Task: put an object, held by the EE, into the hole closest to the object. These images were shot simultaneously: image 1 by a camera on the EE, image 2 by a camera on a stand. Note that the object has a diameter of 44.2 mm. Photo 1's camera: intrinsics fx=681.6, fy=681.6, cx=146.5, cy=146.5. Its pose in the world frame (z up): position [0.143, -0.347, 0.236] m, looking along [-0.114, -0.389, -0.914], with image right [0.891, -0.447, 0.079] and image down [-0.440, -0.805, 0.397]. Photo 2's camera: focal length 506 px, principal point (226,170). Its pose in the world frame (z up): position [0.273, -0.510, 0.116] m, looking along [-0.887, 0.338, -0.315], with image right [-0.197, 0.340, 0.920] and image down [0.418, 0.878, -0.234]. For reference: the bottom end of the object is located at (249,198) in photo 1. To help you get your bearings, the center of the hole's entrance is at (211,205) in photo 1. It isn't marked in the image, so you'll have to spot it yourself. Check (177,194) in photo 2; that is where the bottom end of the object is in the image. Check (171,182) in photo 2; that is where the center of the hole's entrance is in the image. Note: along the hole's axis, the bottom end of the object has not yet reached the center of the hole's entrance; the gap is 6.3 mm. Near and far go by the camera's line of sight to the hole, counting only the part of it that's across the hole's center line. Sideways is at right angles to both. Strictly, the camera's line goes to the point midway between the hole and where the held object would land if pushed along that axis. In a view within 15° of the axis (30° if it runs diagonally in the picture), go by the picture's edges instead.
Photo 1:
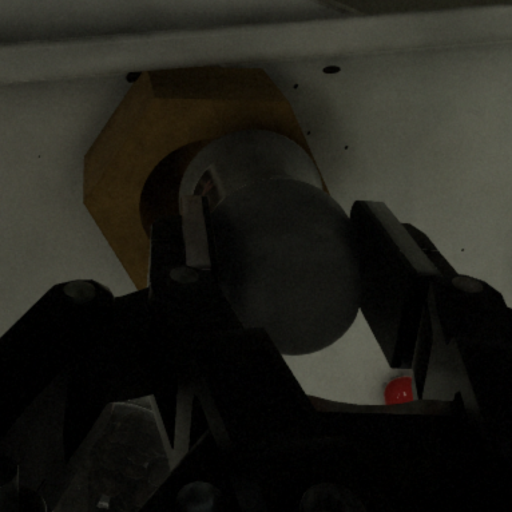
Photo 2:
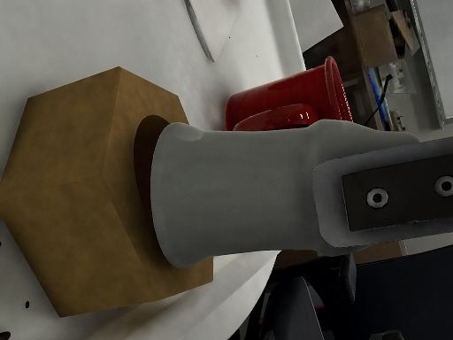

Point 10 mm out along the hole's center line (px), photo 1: (217,220)
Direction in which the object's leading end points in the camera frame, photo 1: [0.00, -0.23, 0.97]
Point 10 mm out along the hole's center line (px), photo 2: (198,175)
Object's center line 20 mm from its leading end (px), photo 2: (241,191)
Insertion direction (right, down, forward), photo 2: [-0.92, 0.23, 0.31]
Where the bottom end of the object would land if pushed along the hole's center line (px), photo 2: (159,199)
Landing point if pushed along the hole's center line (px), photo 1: (245,189)
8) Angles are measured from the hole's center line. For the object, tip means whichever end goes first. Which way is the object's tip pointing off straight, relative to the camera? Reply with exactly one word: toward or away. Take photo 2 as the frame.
toward
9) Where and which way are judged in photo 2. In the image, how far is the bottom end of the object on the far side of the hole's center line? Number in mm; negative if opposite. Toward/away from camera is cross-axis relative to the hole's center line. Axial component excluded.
-11
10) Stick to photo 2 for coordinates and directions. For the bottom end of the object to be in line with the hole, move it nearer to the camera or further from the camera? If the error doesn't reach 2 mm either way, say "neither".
Further
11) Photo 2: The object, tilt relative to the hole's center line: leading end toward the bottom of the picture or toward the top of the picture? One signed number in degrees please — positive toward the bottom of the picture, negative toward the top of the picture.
-10.5
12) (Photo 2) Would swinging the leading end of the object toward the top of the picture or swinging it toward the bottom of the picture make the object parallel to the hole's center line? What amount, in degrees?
10.5 degrees down
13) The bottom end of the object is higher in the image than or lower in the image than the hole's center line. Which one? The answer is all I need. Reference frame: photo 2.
Lower
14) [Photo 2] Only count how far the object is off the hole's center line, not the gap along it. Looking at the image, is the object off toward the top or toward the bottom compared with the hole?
It's off toward the bottom of the image.
